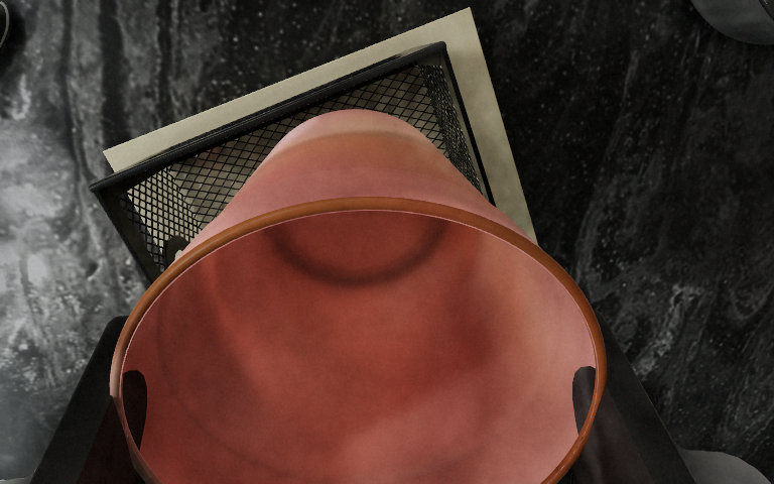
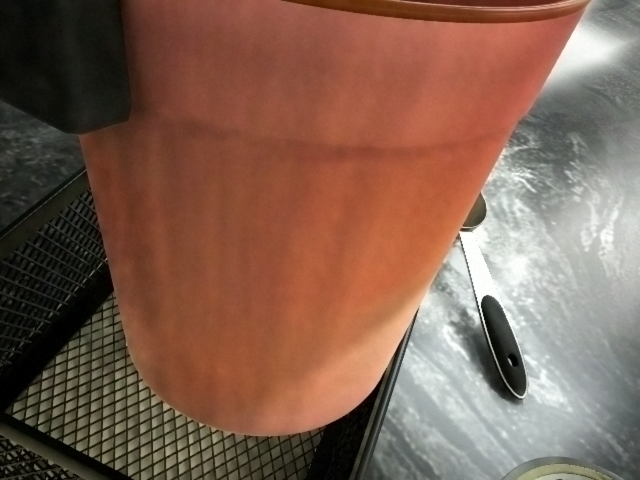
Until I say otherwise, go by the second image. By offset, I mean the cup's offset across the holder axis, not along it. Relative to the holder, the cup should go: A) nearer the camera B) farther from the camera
B
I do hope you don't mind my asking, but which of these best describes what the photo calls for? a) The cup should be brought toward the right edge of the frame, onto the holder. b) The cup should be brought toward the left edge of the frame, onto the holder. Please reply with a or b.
b
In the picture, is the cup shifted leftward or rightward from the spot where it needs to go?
It's shifted rightward.
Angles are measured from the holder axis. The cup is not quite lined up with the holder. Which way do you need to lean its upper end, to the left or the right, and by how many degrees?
To the right, 6.6°
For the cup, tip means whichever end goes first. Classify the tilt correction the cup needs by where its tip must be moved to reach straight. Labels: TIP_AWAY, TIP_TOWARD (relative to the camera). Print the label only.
TIP_AWAY
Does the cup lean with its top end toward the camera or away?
away
